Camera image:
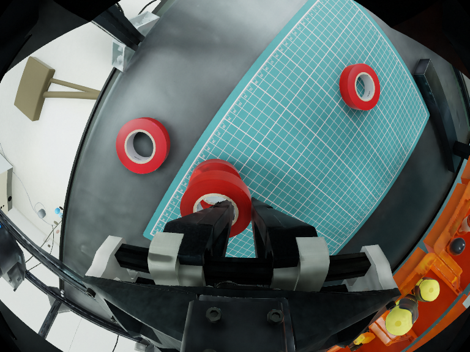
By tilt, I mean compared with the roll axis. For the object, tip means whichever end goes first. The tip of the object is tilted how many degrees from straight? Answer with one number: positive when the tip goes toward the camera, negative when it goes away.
+4°

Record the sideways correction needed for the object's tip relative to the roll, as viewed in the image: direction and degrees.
Left, 6°

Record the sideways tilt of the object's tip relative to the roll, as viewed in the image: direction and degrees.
Right, 6°

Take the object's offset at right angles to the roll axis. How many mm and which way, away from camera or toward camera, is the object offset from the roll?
6.5 mm toward the camera.

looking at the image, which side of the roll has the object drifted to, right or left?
right

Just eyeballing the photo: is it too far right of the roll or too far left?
It's too far right.
